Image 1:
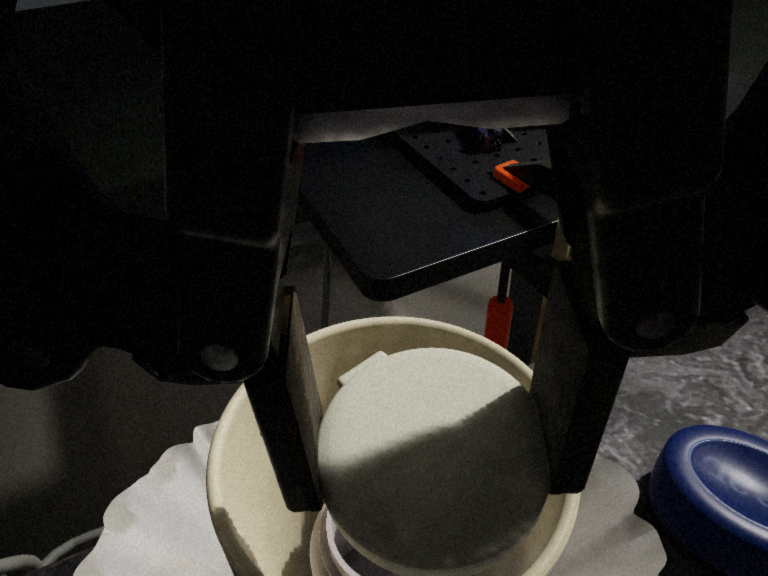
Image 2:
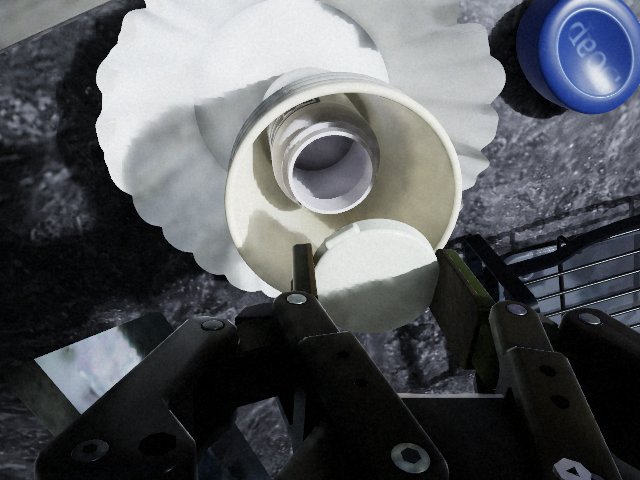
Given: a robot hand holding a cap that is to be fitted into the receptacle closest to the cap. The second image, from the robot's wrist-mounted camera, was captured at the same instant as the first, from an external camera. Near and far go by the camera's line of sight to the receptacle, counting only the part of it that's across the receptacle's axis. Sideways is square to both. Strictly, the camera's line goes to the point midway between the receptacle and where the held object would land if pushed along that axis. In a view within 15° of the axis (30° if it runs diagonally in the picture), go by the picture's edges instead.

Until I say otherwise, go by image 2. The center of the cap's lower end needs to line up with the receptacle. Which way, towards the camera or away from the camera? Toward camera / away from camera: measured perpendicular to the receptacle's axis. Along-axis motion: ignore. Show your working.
Image 2: leading end at (372, 272), receptacle at (346, 206)
Image 1: leading end at (432, 460), receptacle at (392, 441)
Let g be the gap along the axis, d the offset away from image 2's camera, and s the offset to the right in image 2
s ≈ -0.2 mm
In image 2 it looks 24.3 mm out along the axis: 0.41 g + 0.91 d = 24.3
In image 1 it looks -3.9 mm out along the axis: 0.57 g - 0.75 d + 0.34 s = -3.9
Solving: g = 17.8 mm, d = 18.7 mm
Final answer: Towards
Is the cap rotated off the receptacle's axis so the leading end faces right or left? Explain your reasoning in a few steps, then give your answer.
Leading end at (372, 272)
10 mm back along its center line: (376, 290)
If it were straight, that would be at (378, 287)
The difference has a component of 2.8 px left
At about 3.09 px/mm, that's 2.8 / 3.09 = 0.9 mm
Its rear end leans asin(0.9 / 10) = 5° that way, so its leading end points right
Final answer: Right
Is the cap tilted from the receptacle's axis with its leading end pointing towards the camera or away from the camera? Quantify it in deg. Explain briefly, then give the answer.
If it were straight, the cap would be seen about 32° from end-on
It's seen about 38° from end-on
Its rear end leans 38 - 32 = 6° away from the camera, so its leading end points towards the camera
Final answer: 6° towards
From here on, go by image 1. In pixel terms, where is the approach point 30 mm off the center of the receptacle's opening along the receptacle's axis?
(388, 353)
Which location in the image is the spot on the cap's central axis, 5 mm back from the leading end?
(432, 448)
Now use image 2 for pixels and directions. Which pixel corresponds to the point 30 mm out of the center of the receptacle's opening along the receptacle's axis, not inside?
(361, 243)
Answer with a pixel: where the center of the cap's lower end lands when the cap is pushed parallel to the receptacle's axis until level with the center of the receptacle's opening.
(363, 248)
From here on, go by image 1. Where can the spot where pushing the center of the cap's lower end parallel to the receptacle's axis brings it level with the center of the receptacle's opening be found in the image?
(430, 508)
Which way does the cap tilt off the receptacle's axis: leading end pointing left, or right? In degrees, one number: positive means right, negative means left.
+2
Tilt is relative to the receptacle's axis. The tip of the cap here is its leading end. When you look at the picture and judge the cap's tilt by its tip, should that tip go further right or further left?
The tip should go further left.
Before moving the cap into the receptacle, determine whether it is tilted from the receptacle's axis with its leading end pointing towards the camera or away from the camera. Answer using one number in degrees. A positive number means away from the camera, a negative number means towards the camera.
+7
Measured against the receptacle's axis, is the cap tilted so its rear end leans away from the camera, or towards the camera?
Towards
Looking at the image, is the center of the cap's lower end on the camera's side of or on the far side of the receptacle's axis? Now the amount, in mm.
16.7 mm to the camera's side
